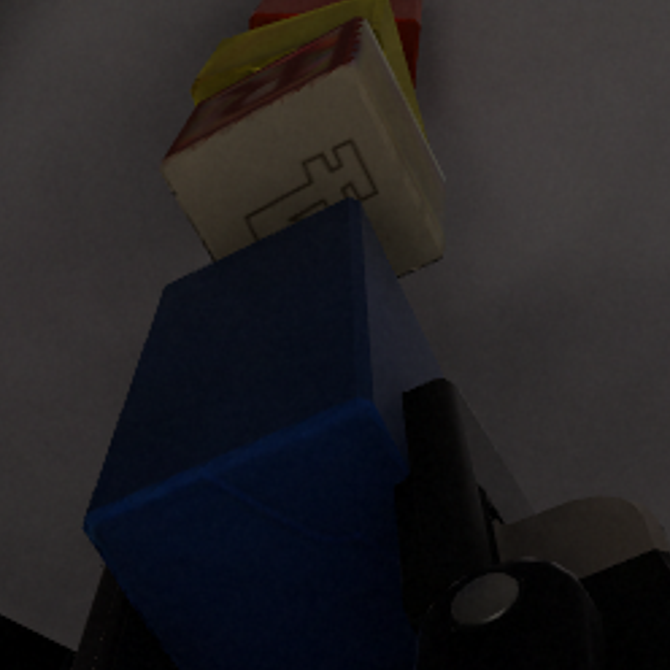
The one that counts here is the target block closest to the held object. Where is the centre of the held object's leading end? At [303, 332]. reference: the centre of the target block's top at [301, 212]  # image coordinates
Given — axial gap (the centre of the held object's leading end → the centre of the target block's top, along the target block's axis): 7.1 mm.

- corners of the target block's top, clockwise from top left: [152, 164], [349, 60], [450, 259], [259, 343]
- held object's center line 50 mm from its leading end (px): [292, 538]
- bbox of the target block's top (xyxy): [152, 60, 450, 343]
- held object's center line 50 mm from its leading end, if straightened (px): [251, 561]
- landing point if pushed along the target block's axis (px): [308, 309]

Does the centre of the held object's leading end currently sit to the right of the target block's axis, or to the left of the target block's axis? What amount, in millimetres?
right, 4.2 mm

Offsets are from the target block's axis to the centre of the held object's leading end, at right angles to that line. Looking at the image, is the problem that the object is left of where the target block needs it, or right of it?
It's right of it.

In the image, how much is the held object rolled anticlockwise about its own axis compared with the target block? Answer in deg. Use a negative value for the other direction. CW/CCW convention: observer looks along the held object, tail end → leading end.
-1

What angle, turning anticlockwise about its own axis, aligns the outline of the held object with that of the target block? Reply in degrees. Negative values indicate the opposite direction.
1

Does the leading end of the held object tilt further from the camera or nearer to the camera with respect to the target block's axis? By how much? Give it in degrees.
further, 4 degrees

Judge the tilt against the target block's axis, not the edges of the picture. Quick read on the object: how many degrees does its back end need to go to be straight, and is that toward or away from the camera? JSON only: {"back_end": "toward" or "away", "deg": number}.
{"back_end": "away", "deg": 4}

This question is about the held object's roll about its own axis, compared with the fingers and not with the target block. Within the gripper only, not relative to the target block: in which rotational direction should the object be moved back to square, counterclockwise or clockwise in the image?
Counterclockwise

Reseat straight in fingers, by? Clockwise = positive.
-3°

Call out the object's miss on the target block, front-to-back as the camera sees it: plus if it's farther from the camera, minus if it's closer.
+13.9 mm

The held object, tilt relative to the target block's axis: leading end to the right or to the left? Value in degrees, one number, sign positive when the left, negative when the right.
4

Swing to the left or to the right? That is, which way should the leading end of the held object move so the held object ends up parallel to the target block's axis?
right
